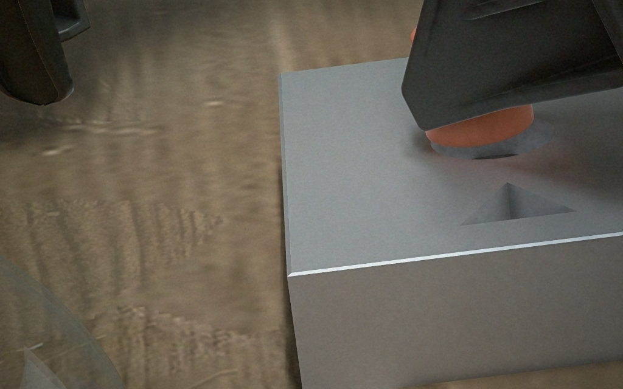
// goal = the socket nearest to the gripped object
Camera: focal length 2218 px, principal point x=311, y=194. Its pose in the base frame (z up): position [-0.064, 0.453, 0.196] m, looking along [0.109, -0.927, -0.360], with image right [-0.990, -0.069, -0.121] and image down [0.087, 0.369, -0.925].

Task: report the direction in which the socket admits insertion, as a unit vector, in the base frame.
[0.00, 0.00, -1.00]
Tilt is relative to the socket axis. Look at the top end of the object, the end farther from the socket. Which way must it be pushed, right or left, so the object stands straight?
Right
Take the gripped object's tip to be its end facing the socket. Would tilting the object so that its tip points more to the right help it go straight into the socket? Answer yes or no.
no
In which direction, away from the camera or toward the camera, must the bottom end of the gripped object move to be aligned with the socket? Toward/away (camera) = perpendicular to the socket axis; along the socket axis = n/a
toward
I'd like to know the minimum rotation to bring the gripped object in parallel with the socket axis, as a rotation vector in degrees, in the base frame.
[2, -3, 0]
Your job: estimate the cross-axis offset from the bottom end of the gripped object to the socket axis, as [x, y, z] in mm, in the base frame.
[-2.9, 1.3, 0.0]
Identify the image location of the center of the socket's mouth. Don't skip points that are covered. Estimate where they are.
x=492, y=136
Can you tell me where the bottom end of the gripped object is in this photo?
x=479, y=125
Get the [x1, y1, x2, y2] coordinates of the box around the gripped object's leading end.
[426, 104, 533, 147]
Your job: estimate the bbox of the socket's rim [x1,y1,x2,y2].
[430, 115, 555, 159]
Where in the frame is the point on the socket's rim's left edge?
x=430, y=143
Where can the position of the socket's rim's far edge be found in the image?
x=490, y=115
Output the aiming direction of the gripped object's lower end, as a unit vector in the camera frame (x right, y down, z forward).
[0.18, 0.91, 0.38]
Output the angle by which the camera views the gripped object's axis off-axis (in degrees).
69
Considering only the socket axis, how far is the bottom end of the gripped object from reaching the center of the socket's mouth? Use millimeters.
3 mm
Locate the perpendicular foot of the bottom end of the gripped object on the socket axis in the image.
x=491, y=126
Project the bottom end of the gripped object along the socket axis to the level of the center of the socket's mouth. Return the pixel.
x=480, y=136
